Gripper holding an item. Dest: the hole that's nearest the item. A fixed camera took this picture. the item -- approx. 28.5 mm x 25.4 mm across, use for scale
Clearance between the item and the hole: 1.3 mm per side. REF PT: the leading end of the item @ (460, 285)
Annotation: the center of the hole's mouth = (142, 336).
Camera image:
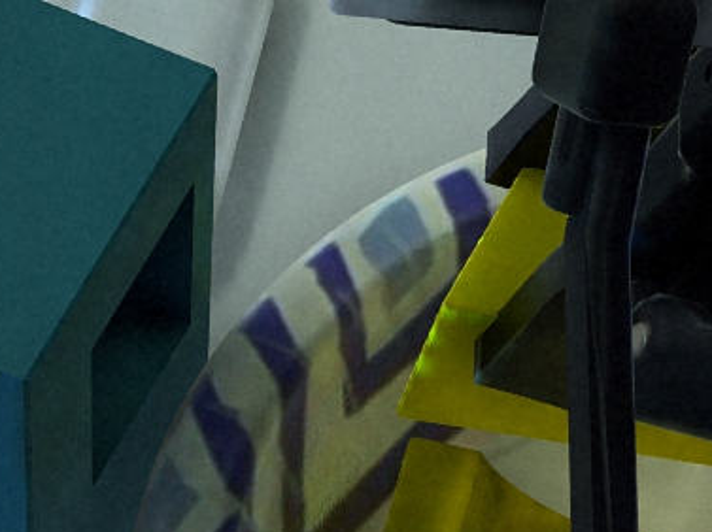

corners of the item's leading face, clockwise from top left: (531, 152), (479, 267), (392, 415), (440, 305)
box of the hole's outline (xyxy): [91, 181, 194, 488]
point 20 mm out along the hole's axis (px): (287, 397)
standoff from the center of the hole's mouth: 33 mm
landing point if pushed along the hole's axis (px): (218, 187)

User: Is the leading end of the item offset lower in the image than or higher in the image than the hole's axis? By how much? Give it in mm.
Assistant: higher, 21 mm

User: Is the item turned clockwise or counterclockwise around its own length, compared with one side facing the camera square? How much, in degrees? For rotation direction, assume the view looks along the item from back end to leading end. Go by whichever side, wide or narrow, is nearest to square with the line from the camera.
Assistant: clockwise, 32°

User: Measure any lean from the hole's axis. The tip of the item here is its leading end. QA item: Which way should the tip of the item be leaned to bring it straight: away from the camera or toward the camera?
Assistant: The tip should be leaned 8° away from the camera.

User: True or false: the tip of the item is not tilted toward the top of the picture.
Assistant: False

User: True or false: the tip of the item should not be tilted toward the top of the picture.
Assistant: True

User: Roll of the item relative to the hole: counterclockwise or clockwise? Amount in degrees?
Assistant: counterclockwise, 1°

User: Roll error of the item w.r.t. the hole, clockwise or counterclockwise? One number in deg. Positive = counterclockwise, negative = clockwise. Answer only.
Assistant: 1

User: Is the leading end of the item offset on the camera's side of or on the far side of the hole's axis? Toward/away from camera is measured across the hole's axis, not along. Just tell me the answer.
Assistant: far side

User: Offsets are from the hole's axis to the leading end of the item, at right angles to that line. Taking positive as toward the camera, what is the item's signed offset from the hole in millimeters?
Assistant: -7 mm
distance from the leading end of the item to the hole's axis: 22 mm
